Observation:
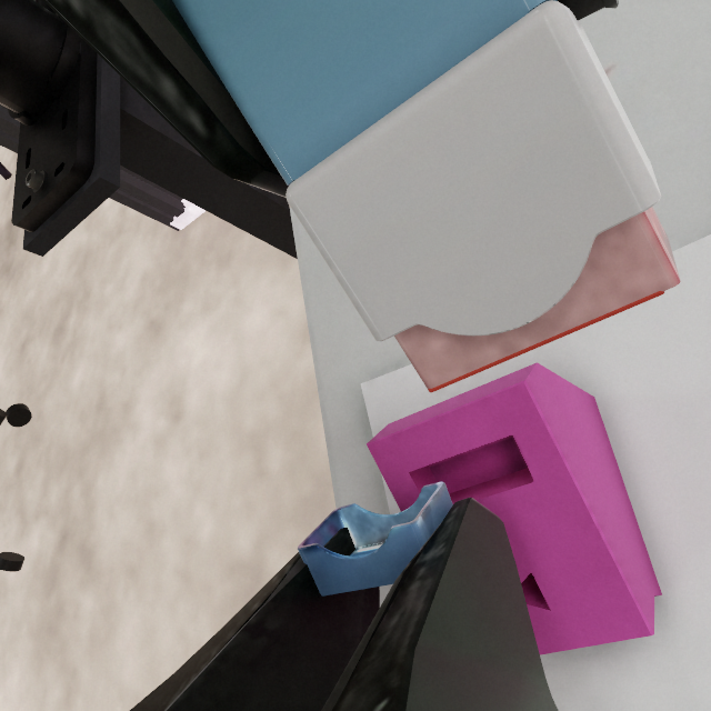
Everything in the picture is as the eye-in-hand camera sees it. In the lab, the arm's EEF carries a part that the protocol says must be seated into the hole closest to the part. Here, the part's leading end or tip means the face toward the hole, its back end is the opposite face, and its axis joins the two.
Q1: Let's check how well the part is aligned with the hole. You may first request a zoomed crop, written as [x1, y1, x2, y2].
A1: [300, 350, 590, 640]
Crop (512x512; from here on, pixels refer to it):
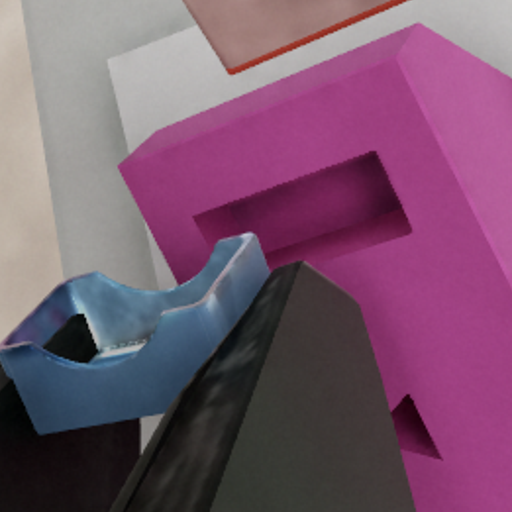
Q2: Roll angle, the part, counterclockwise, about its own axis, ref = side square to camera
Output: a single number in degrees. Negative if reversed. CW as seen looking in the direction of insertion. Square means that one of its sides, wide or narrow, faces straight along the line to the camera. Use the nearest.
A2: -33
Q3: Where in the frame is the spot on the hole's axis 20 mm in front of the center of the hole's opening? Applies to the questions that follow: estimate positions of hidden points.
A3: (247, 305)
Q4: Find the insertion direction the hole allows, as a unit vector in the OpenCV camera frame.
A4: [0.42, -0.24, 0.88]
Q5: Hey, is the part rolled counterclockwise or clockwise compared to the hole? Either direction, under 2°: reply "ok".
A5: clockwise
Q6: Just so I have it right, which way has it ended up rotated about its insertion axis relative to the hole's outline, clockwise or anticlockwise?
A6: Clockwise
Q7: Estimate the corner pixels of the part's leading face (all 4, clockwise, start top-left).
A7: (63, 278), (258, 229), (295, 315), (97, 356)
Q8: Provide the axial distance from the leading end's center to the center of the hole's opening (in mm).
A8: 21 mm
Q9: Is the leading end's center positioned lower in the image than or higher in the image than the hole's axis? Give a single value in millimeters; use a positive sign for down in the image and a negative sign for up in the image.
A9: 0
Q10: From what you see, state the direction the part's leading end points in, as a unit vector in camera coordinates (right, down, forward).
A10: [0.42, -0.24, 0.88]
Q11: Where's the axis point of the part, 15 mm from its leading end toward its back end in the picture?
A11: (114, 373)
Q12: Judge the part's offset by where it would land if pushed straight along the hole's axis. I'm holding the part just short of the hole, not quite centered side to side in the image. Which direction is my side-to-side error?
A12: Leftward.
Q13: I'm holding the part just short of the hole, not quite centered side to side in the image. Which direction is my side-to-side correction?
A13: Rightward.
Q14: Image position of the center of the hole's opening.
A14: (299, 223)
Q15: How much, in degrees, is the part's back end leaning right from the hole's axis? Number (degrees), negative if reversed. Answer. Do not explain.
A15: 0
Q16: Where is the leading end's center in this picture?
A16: (173, 296)
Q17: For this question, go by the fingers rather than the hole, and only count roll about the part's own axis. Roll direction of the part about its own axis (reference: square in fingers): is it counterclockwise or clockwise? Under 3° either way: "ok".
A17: ok
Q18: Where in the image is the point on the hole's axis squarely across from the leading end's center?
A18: (243, 312)
